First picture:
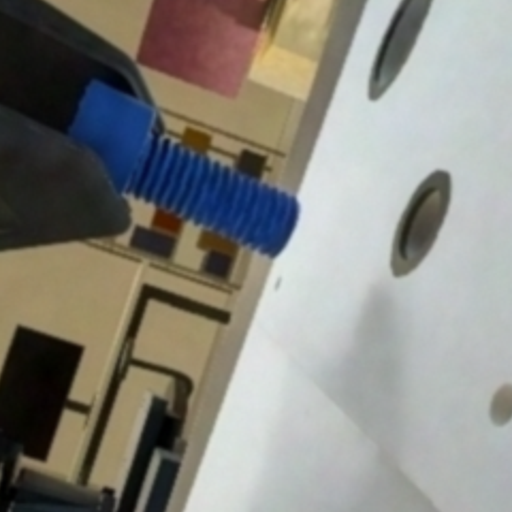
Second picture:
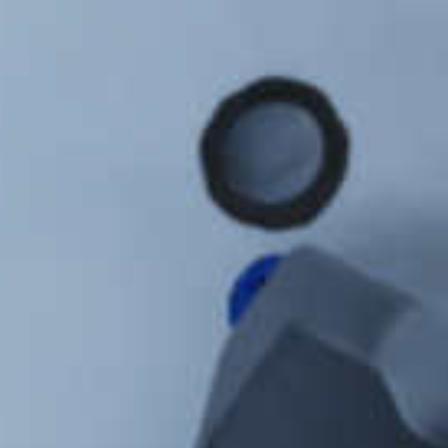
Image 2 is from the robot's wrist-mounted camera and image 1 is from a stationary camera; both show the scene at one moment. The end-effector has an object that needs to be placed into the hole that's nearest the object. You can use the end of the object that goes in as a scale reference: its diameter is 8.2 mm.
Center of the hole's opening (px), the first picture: (418, 223)
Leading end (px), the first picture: (285, 229)
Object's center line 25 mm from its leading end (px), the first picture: (96, 143)
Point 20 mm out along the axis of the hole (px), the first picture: (256, 164)
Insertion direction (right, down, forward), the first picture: [0.94, 0.32, 0.11]
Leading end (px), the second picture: (277, 305)
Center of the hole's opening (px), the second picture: (274, 155)
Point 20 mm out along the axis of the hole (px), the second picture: (333, 221)
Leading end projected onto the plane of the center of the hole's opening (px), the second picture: (243, 256)
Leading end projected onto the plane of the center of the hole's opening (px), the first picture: (381, 263)

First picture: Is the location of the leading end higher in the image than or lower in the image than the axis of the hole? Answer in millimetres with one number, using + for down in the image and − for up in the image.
+5.9

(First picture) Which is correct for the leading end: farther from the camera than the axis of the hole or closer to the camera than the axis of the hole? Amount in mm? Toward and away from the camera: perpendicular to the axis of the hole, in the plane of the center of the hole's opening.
Farther, 6.7 mm

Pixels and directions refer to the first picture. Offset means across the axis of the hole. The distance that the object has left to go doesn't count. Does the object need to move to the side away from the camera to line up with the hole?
No

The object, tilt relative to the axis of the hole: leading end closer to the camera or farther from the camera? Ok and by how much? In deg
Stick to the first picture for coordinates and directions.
Farther, 6°

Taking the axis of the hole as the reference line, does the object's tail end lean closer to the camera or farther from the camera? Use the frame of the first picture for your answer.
Closer

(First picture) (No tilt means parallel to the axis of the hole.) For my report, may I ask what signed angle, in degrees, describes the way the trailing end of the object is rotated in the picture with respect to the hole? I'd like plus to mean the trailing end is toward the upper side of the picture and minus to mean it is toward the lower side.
+5°

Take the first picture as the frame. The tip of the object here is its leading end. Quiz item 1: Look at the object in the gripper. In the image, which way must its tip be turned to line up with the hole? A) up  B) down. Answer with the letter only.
A

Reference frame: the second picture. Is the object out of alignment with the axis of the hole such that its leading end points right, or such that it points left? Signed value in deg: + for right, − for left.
-2
